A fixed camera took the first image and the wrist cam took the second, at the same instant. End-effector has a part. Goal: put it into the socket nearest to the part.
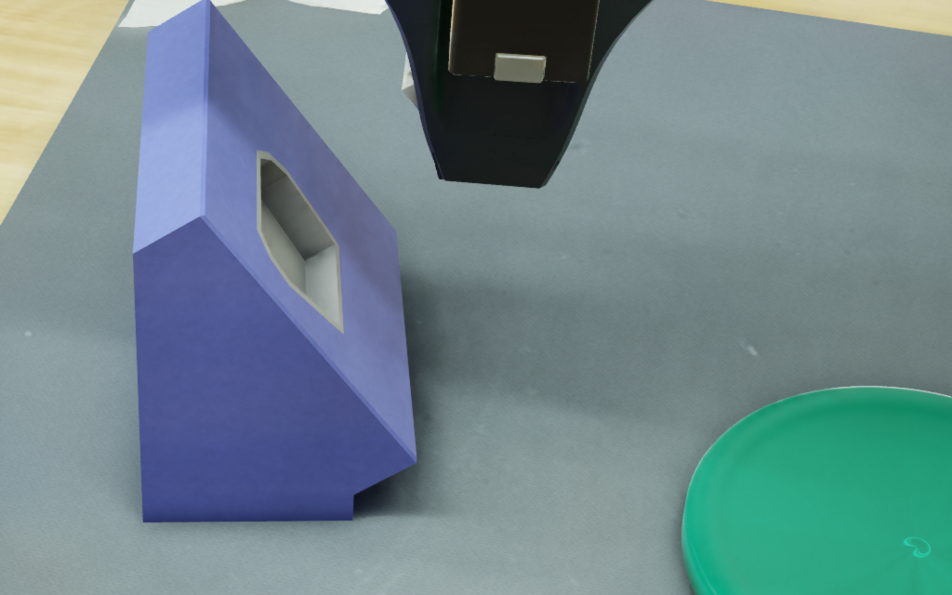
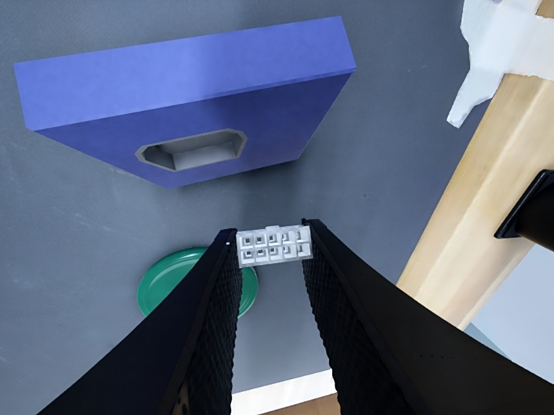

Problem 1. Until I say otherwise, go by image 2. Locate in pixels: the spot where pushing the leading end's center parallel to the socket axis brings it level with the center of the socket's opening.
[247, 141]

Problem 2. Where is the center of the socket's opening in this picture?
[198, 153]

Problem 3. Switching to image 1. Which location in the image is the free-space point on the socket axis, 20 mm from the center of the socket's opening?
[390, 190]

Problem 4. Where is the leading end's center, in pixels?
[436, 100]

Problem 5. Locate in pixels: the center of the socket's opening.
[299, 239]

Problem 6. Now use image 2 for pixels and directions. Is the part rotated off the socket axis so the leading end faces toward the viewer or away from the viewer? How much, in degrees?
2° away

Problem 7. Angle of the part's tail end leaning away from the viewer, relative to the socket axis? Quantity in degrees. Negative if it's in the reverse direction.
-2

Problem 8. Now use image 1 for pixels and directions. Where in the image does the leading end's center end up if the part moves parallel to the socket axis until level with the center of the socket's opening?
[294, 179]

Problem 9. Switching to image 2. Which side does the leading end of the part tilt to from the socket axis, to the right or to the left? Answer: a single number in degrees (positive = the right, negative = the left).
9

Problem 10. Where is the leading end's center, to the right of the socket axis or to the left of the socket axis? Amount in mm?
17.9 mm right

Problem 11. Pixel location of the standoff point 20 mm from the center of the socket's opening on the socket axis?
[211, 207]

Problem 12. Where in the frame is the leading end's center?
[270, 227]

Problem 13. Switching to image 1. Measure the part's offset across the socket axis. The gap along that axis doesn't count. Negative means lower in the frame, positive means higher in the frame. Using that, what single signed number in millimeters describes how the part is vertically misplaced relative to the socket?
+10.4 mm

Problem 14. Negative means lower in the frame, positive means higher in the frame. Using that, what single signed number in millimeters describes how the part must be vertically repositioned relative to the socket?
-10.4 mm
